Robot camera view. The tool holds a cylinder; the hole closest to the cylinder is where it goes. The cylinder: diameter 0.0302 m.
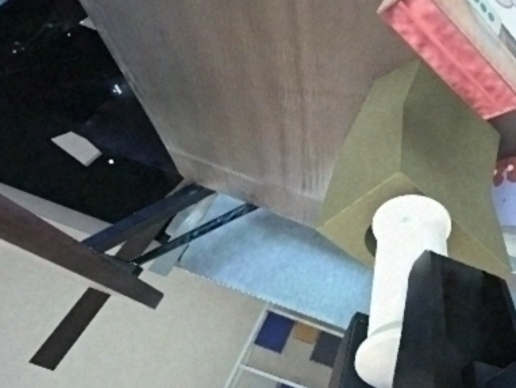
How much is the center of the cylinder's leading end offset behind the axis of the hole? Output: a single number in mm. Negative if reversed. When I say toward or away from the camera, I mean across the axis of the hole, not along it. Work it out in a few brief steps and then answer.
Leading end at [411, 223], hole at [401, 240]
Gap along the axis ≈ 4.3 mm
Pushed straight in, it lands at [411, 215]
Its miss has a component of 24.9 px toward the viewer
Scale that way ≈ 1.76 px/mm
Offset = 24.9 / 1.76 = 14.1 mm
=> -14.1
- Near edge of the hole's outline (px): [401, 213]
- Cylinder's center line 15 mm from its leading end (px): [411, 256]
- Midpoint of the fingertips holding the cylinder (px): [415, 297]
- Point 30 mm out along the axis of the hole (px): [399, 310]
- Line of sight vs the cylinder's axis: 47 degrees
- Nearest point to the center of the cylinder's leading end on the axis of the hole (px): [401, 248]
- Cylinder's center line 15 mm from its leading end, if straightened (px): [411, 256]
